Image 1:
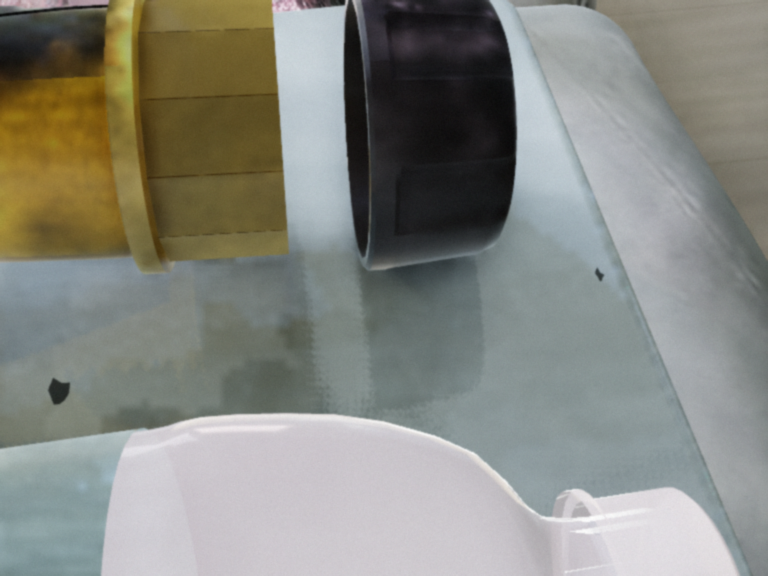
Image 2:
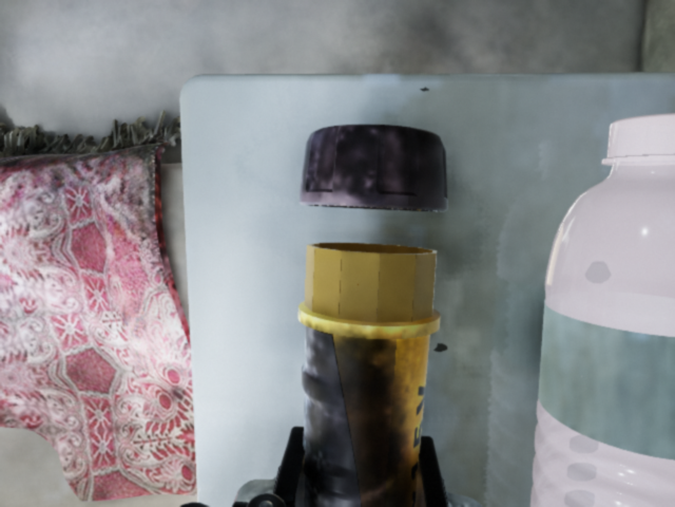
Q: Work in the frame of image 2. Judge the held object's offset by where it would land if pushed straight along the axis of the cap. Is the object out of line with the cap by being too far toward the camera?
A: Yes
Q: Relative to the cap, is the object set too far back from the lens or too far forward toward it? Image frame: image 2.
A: Too far forward toward the lens, 2.2 mm.
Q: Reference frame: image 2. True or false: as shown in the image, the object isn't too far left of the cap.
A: True
